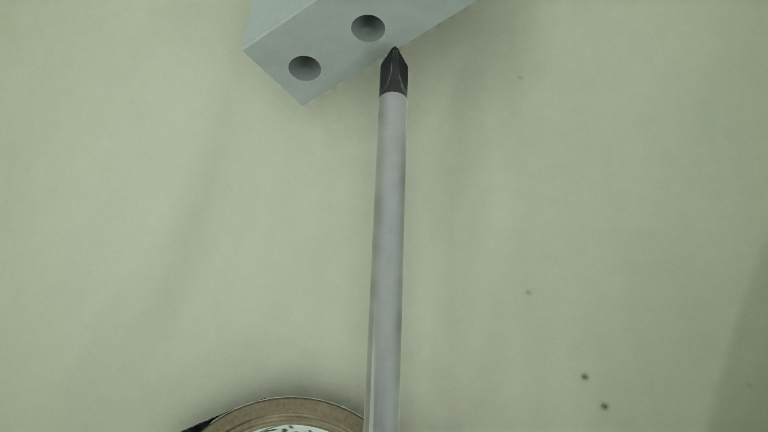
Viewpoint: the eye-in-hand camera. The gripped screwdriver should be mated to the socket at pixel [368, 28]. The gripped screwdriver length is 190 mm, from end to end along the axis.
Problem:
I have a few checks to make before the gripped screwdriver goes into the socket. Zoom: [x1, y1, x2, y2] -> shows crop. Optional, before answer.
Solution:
[250, 10, 470, 230]
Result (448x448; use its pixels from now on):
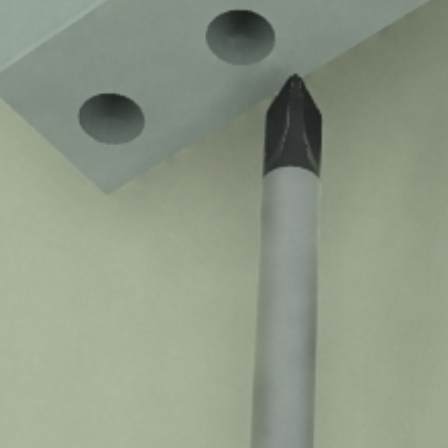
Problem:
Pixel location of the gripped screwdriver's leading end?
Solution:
x=295, y=77
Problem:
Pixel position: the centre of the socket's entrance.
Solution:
x=240, y=37
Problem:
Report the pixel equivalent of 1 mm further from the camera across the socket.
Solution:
9.6
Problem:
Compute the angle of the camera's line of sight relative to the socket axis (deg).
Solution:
36.4
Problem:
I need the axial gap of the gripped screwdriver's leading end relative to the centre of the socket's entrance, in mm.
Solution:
1.8
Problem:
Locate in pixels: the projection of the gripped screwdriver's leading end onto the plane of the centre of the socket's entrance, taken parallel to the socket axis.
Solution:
x=295, y=64
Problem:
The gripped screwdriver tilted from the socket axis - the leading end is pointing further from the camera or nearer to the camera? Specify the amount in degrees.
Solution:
11.0° nearer
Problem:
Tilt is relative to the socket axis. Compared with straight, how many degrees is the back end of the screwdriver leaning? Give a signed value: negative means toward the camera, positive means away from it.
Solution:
+11.0°
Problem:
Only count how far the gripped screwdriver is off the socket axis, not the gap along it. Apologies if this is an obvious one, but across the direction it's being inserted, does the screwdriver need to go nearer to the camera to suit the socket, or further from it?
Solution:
nearer
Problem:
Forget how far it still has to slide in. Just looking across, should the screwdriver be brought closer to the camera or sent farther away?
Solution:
closer
